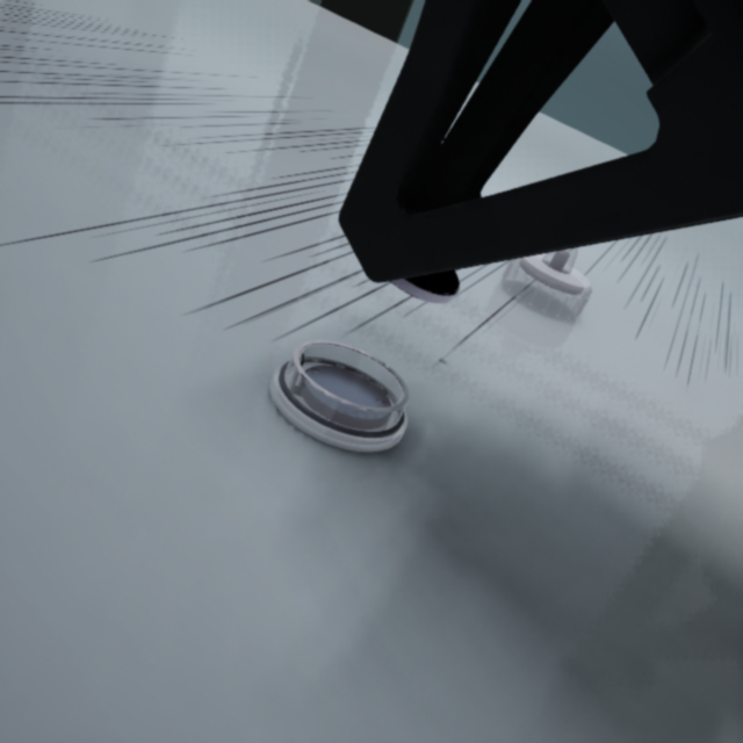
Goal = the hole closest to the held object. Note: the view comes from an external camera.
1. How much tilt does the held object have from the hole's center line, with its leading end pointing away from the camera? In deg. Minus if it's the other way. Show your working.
If it were straight, the held object would be seen about 72° from end-on
It's seen about 66° from end-on
Its back end leans 72 - 66 = 6° nearer to the camera, so its leading end points further from the camera
Final answer: +6
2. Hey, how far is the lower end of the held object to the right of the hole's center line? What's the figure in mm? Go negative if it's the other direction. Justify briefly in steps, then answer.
Leading end at (407, 271), hole at (351, 373)
Gap along the axis ≈ 24.9 mm
Pushed straight in, it lands at (359, 378)
Its miss has a component of 9.3 px to the right
Scale that way ≈ 4.9 px/mm
Offset = 9.3 / 4.9 = 1.9 mm
Final answer: +1.9
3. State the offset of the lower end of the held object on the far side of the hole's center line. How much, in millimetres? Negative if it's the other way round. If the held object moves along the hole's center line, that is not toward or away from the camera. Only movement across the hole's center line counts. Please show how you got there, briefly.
Leading end at (407, 271), hole at (351, 373)
Gap along the axis ≈ 24.9 mm
Pushed straight in, it lands at (359, 378)
Its miss has a component of 1.2 px nearer to the camera
Scale that way ≈ 2.15 px/mm
Offset = 1.2 / 2.15 = 0.6 mm
Final answer: -0.6
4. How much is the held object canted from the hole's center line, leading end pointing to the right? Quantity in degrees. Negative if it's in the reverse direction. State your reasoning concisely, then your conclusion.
Leading end at (407, 271)
10 mm back along its center line: (436, 230)
If it were straight, that would be at (428, 224)
The difference has a component of 8.8 px to the right
At about 5.39 px/mm, that's 8.8 / 5.39 = 1.6 mm
Its back end leans asin(1.6 / 10) = 9° that way, so its leading end points to the left
Final answer: -9
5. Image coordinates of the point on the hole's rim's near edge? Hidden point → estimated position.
(341, 397)
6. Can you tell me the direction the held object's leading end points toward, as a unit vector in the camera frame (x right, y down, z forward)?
[-0.50, 0.70, 0.51]
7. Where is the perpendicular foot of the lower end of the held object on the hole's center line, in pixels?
(399, 266)
